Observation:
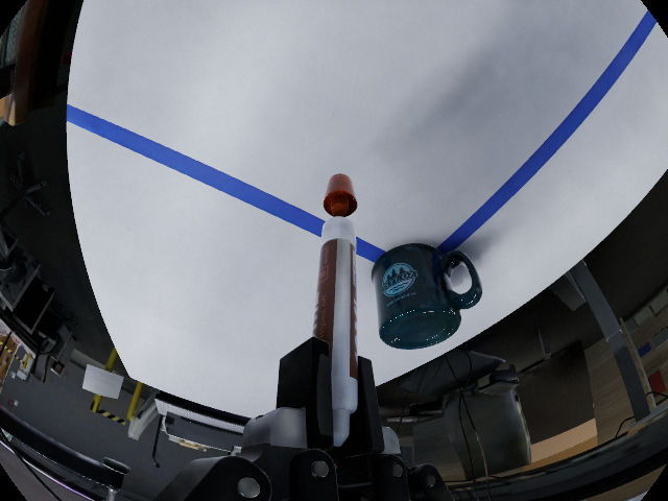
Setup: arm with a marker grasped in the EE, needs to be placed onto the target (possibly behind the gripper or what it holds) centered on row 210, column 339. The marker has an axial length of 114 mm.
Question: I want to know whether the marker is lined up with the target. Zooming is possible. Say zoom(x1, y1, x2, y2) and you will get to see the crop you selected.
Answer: zoom(280, 190, 390, 300)
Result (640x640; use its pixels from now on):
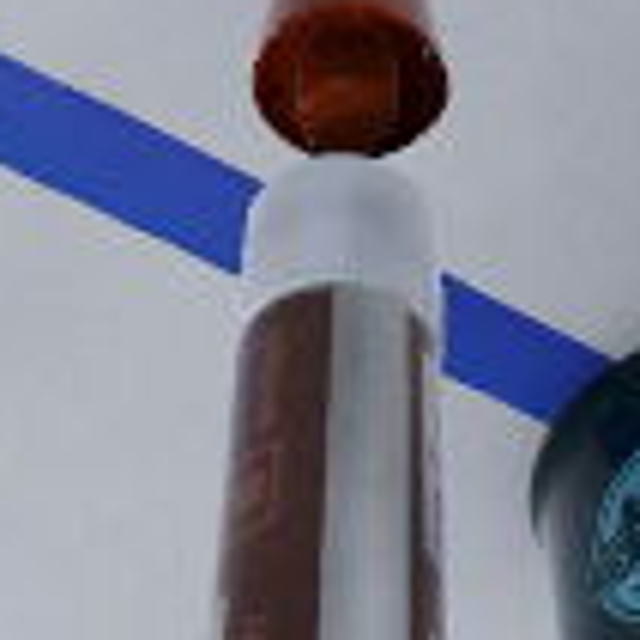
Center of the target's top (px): (347, 119)
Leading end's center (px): (343, 230)
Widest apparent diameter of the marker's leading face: 192 px
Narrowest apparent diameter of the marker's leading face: 148 px
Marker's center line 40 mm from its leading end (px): (329, 581)
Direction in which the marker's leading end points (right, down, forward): [0.04, -0.70, 0.71]
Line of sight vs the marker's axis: 40°

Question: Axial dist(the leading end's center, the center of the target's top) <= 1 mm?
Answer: No
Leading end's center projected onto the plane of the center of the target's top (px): (344, 190)

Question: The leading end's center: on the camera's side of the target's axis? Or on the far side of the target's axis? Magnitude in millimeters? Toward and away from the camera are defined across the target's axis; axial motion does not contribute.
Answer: Far side, 8.2 mm

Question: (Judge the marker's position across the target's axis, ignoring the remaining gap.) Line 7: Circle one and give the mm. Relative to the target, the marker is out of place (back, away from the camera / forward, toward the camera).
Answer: Back, away from the camera, 8.2 mm
